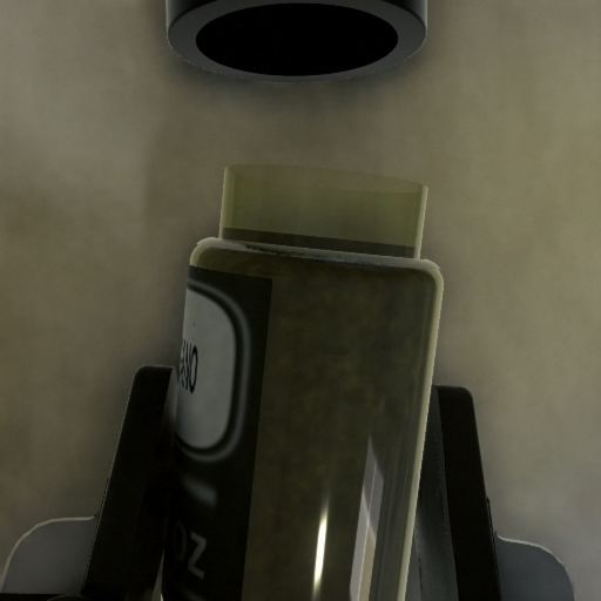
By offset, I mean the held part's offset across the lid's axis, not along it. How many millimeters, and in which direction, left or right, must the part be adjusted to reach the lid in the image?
4.8 mm, left
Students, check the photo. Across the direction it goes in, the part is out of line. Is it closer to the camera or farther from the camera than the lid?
Closer
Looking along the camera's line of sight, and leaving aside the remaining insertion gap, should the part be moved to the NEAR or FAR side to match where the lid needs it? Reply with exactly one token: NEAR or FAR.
FAR
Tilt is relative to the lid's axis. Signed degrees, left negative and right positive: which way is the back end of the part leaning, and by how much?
-7°
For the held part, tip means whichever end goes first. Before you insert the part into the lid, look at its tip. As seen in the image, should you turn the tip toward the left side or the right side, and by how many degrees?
The left side, 7 degrees
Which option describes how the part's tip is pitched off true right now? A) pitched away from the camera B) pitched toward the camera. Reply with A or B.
B
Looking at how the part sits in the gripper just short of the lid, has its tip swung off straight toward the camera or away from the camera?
Its tip has swung 3° toward the camera.
